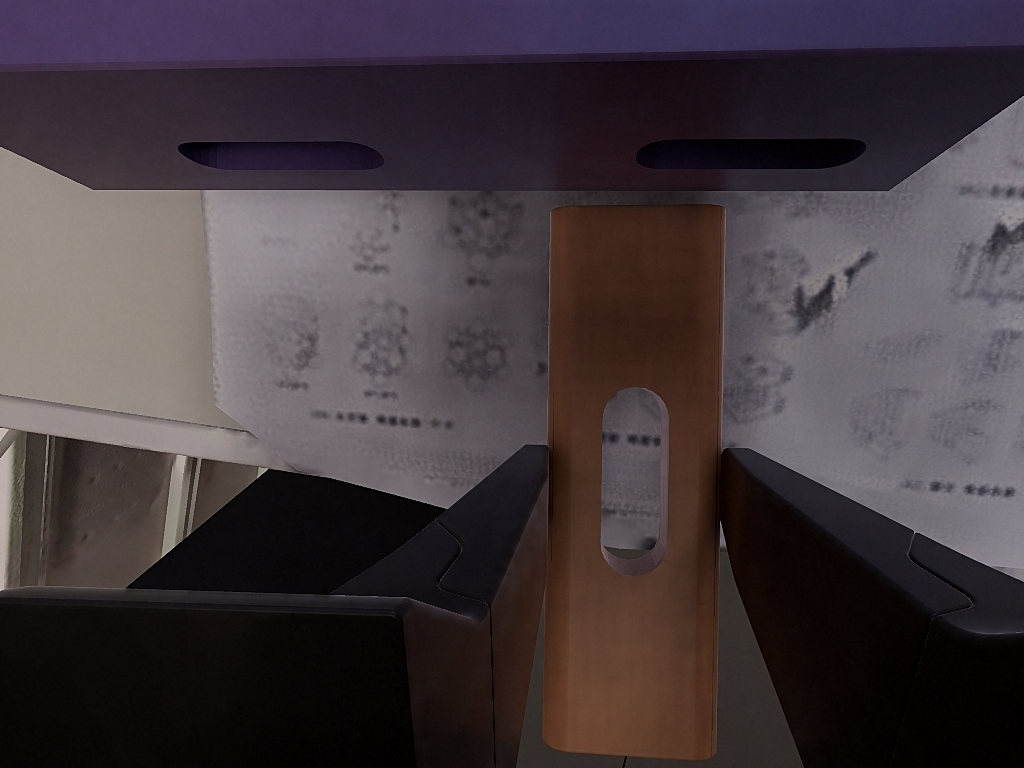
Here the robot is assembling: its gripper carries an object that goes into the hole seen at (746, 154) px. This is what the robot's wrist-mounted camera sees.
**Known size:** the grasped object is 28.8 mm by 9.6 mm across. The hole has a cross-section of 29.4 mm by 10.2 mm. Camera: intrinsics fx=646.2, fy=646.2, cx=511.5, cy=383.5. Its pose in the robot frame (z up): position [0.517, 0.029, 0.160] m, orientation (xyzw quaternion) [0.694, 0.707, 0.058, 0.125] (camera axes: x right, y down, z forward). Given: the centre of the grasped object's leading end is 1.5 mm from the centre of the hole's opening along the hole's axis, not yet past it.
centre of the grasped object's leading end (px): [636, 212]
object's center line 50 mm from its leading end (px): [631, 509]
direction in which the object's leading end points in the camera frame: [0.01, -1.00, -0.01]
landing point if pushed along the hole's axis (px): [636, 203]

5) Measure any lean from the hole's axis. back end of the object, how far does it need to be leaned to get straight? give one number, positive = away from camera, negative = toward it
-3°

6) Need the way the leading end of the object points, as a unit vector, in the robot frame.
[-0.97, -0.01, -0.25]

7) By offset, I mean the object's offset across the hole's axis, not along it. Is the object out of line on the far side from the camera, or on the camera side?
On the far side from the camera, 18 mm.

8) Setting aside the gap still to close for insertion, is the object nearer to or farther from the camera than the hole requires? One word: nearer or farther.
farther

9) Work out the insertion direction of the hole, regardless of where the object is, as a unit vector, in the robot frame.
[-0.95, 0.00, -0.30]

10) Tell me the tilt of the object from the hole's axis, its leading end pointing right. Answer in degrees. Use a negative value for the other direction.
0

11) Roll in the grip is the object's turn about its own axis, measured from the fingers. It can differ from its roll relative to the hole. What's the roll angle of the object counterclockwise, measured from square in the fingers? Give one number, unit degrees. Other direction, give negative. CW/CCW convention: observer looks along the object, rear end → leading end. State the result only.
2

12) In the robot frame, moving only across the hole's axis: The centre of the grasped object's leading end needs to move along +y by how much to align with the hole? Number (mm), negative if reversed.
13

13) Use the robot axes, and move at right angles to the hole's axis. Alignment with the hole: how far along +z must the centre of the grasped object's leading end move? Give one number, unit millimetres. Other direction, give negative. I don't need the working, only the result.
20
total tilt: 3°
